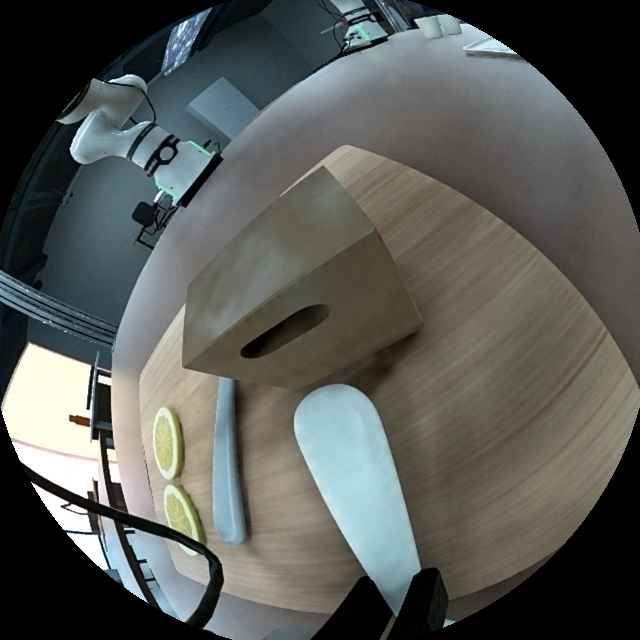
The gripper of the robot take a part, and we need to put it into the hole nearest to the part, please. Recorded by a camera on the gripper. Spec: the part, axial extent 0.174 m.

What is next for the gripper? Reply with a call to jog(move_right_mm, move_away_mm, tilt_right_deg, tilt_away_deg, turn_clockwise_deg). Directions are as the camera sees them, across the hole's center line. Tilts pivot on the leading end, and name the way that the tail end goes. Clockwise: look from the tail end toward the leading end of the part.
jog(-5.7, -16.5, -4, -6, 0)
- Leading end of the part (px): [319, 388]
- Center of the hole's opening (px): [281, 335]
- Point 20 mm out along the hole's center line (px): [302, 427]
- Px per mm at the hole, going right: 4.6
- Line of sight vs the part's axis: 81 degrees
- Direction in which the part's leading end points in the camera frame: [-0.33, -0.85, 0.42]
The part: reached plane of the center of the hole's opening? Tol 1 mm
No
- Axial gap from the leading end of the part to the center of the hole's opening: 9.1 mm
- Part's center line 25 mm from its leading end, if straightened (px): [346, 478]
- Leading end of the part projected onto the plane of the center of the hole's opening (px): [311, 358]
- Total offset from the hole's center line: 17.5 mm
